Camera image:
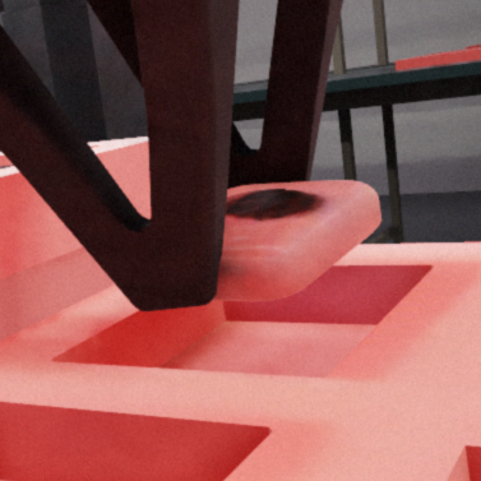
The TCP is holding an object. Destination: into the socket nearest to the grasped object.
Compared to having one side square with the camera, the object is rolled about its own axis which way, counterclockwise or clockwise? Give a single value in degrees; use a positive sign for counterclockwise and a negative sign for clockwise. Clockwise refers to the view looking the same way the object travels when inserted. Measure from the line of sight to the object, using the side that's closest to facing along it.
-33

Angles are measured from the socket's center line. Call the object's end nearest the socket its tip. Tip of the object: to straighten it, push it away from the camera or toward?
Toward

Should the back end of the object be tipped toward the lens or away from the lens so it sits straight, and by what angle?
Away from the lens, 5°

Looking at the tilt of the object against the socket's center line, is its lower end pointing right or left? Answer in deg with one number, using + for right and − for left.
3

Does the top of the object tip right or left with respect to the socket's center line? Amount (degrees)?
left, 3 degrees

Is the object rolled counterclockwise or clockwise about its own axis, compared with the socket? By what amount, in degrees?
clockwise, 6 degrees

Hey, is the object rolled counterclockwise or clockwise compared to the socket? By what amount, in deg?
clockwise, 6 degrees

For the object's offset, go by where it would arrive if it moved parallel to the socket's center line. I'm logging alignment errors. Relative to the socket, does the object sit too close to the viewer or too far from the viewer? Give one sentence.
It sits too far from the viewer.
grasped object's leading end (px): (258, 258)
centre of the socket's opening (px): (257, 309)
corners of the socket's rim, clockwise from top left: (46, 362), (215, 267), (437, 264), (326, 378)
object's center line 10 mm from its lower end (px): (248, 204)
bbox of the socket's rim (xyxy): [46, 264, 437, 378]
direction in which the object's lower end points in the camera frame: [0.21, 0.94, 0.29]
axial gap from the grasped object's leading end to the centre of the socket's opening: 8.7 mm
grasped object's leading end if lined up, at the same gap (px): (251, 262)
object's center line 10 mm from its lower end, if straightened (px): (251, 203)
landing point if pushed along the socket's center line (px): (263, 304)
